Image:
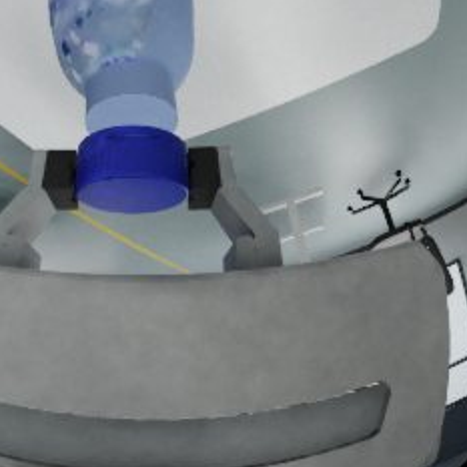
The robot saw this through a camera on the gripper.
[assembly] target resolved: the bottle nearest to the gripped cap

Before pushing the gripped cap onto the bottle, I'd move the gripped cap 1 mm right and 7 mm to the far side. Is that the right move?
No. That move goes the wrong way. Swing the gripped cap's rear end 3.6° right and 4.9° to the near side, pivoting on its leading end. Shift the gripped cap 1 mm right and 7 mm to the near side. Then guide it straight on.
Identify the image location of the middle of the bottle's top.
x=131, y=124
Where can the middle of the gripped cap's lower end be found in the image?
x=132, y=152
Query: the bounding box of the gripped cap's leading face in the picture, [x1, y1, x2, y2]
[77, 124, 187, 174]
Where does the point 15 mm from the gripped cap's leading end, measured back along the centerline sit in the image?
x=132, y=190
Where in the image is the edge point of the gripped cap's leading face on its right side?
x=187, y=151
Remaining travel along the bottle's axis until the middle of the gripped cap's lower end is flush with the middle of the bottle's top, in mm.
8 mm
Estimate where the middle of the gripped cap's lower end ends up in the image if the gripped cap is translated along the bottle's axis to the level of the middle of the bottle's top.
x=131, y=134
